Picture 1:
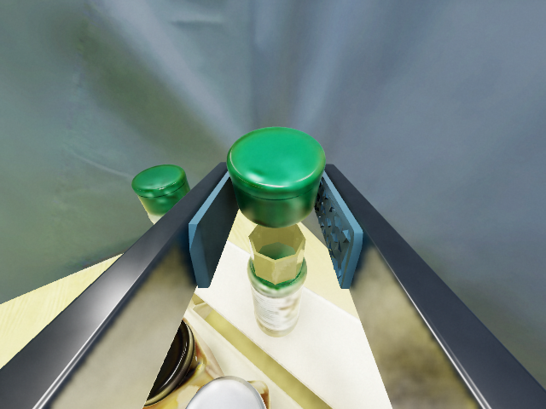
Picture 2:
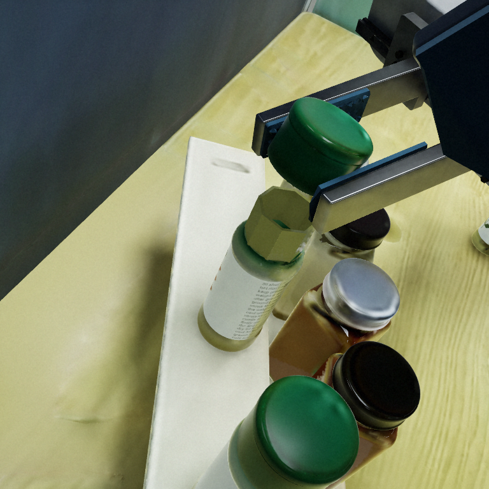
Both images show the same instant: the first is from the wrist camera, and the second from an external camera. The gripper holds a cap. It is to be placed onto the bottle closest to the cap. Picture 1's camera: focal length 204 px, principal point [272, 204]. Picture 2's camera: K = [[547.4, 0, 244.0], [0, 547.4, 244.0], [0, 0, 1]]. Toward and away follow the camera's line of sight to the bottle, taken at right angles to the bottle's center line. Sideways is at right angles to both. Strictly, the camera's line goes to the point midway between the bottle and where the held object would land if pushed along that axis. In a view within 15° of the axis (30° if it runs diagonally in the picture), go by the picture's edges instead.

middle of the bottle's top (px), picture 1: [276, 237]
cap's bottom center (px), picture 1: [276, 195]
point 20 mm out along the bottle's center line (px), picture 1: [276, 208]
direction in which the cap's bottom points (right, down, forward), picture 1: [0.02, 0.62, 0.79]
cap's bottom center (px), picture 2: [304, 169]
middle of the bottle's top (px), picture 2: [289, 208]
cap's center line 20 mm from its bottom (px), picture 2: [331, 130]
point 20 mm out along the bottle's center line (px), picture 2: [307, 175]
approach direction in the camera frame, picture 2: [-0.31, 0.63, 0.71]
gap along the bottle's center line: 24.4 mm
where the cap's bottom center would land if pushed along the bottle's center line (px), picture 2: [282, 211]
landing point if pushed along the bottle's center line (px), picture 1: [276, 232]

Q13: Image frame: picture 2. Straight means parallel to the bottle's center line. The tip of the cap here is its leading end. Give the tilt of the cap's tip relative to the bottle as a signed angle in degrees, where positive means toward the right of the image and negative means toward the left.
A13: -6°

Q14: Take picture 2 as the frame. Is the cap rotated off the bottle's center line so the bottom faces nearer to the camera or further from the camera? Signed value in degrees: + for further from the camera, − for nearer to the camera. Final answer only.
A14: -9

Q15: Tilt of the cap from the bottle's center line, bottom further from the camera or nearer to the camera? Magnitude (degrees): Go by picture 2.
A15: nearer, 9°

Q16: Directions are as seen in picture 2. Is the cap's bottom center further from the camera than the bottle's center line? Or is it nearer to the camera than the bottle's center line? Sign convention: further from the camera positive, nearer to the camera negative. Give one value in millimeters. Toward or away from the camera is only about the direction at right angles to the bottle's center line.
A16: -3.2

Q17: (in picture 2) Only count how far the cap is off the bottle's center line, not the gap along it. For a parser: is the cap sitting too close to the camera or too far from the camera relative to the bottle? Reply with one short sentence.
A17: It is too close to the camera.
